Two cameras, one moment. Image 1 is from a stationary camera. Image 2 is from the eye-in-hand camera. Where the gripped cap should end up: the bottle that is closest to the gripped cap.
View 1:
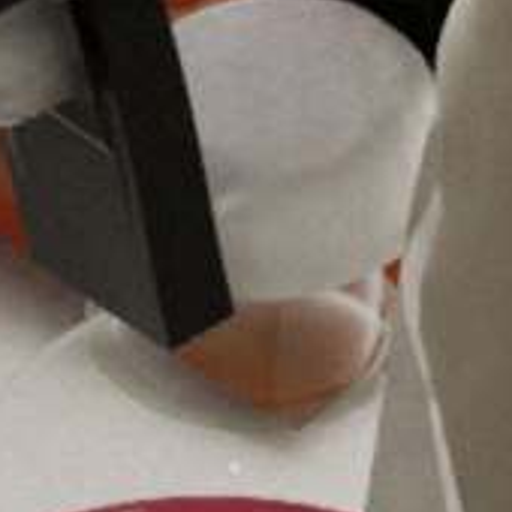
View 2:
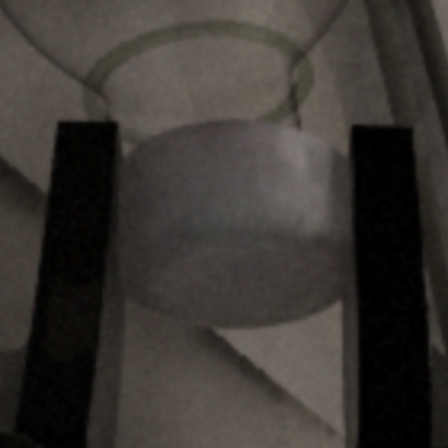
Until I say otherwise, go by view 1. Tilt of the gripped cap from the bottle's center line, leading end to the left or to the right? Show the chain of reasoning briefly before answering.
Leading end at [283, 195]
10 mm back along its center line: [269, 103]
If it were straight, that would be at [288, 101]
The difference has a component of 19.8 px to the left
At about 11.94 px/mm, that's 19.8 / 11.94 = 1.7 mm
Its rear end leans asin(1.7 / 10) = 10° that way, so its leading end points to the right
Final answer: Right

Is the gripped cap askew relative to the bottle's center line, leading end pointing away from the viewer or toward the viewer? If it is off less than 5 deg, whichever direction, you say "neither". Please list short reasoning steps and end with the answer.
If it were straight, the gripped cap would be seen about 52° from end-on
It's seen about 51° from end-on
Its rear end leans 52 - 51 = 1° toward the viewer, so its leading end points away from the viewer
Final answer: neither

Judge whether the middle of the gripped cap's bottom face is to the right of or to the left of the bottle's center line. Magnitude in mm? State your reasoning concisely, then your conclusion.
Leading end at [283, 195], bottle at [253, 227]
Gap along the axis ≈ 2.6 mm
Pushed straight on, it lands at [282, 220]
Its miss has a component of 28.2 px to the right
Scale that way ≈ 11.81 px/mm
Offset = 28.2 / 11.81 = 2.4 mm
Final answer: Right, 2.4 mm

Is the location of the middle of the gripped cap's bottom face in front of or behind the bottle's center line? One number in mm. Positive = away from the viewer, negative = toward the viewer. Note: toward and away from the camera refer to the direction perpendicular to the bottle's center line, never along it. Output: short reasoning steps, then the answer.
View 1: leading end at [283, 195], bottle at [253, 227]
View 2: leading end at [235, 188], bottle at [209, 169]
Let g be the gap along the axis, d the offset away from view 1's camera, and s the offset to the right in view 1
s ≈ 2.4 mm
In view 1 it looks 2.8 mm out along the axis: 0.79 g + 0.62 d = 2.8
In view 2 it looks 2.6 mm out along the axis: 0.89 g - 0.35 d + 0.31 s = 2.6
Solving: g = 2.6 mm, d = 1.2 mm
Final answer: 1.2
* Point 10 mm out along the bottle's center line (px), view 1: [258, 134]
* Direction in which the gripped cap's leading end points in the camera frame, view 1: [0.07, 0.77, 0.63]
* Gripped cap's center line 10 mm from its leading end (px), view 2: [234, 266]
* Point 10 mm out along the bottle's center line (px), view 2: [220, 248]
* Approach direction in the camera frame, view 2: [-0.12, -0.84, 0.53]
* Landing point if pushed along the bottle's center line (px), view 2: [232, 168]

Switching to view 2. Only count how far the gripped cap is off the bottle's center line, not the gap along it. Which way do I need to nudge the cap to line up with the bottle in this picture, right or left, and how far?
Left, 2.6 mm
